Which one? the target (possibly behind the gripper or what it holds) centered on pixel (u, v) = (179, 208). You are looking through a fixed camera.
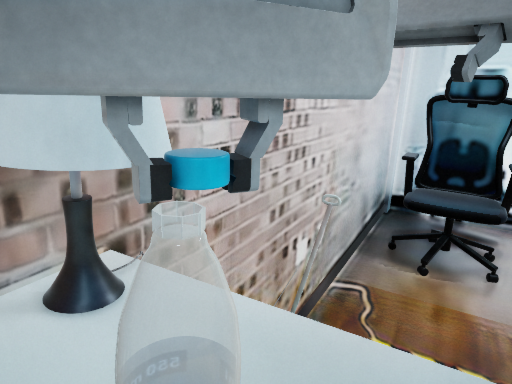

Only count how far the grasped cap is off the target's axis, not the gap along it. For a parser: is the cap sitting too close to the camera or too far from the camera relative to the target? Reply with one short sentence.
It is too far from the camera.
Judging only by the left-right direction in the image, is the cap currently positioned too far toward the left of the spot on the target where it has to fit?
No
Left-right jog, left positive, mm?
8.9 mm
